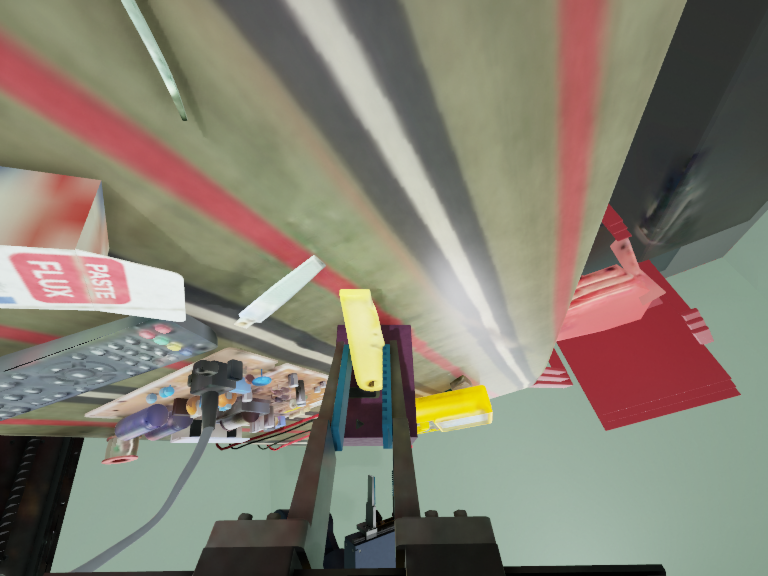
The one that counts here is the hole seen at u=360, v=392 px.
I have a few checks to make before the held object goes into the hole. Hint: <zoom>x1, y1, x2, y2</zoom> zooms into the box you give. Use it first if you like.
<zoom>320, 310, 440, 430</zoom>
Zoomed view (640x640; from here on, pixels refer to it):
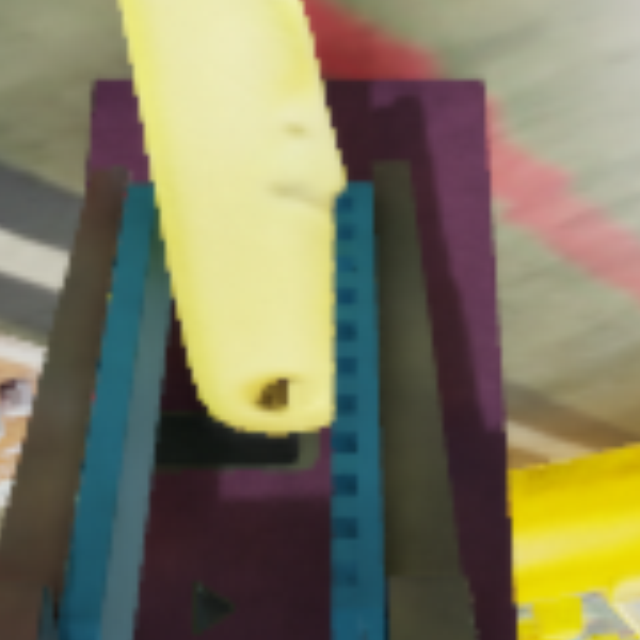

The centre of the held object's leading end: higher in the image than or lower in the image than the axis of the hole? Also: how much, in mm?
0.7 mm higher

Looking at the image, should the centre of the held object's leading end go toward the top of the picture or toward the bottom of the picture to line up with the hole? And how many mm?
0.7 mm down

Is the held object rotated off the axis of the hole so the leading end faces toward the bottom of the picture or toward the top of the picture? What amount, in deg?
12 deg down

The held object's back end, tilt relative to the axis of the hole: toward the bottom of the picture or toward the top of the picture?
Up

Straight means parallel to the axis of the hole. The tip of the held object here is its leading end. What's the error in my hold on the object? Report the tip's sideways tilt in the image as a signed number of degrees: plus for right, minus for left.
4°

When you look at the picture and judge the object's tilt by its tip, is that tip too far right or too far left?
The tip is too far right.

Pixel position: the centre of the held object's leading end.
x=285, y=420

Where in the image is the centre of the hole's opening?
x=214, y=440

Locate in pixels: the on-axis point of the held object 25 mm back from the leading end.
x=266, y=311

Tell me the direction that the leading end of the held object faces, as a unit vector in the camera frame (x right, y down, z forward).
[0.06, 0.69, 0.72]

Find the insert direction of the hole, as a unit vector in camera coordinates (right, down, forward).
[-0.02, 0.54, 0.84]

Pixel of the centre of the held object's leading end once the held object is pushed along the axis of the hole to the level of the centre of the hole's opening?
x=286, y=435
